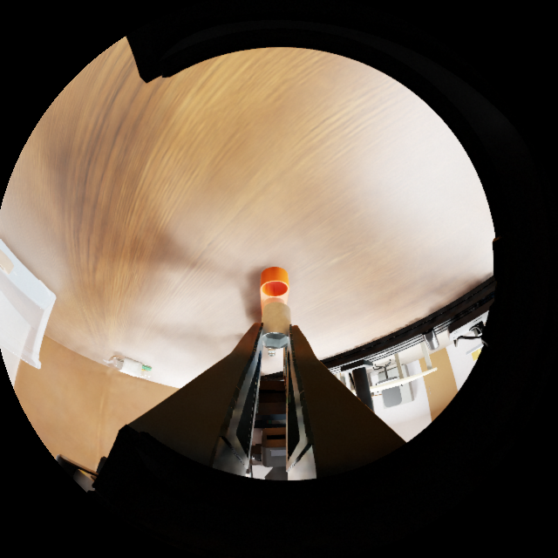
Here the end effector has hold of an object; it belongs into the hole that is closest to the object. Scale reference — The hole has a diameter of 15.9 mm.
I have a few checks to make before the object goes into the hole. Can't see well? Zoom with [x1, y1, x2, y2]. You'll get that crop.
[220, 270, 320, 370]
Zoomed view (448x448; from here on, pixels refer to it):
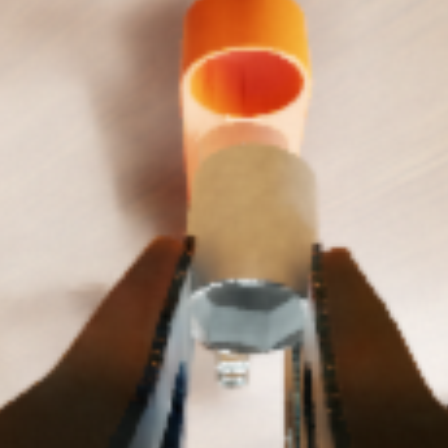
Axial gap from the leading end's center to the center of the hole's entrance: 17.9 mm
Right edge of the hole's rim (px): (303, 83)
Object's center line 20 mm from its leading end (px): (249, 315)
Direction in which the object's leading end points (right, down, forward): [0.02, -0.61, 0.79]
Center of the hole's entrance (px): (246, 85)
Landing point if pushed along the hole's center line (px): (250, 70)

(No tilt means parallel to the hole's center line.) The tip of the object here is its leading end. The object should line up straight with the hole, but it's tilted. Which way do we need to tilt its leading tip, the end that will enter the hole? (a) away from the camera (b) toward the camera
b

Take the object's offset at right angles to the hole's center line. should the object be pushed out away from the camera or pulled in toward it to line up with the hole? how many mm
pushed out away from the camera, 3.4 mm

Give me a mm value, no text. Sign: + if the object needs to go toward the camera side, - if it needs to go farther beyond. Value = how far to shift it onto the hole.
-3.4
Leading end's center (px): (255, 184)
